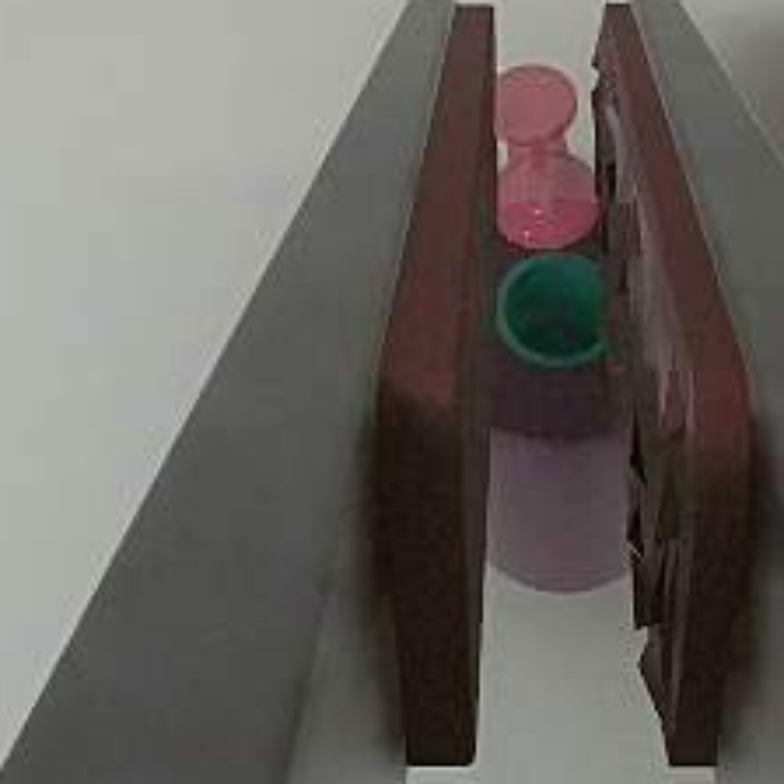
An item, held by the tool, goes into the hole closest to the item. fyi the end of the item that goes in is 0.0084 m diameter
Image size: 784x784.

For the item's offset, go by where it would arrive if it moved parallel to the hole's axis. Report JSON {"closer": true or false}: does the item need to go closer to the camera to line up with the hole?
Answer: {"closer": true}

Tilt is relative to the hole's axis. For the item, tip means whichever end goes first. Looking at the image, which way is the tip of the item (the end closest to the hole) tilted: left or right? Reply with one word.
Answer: right
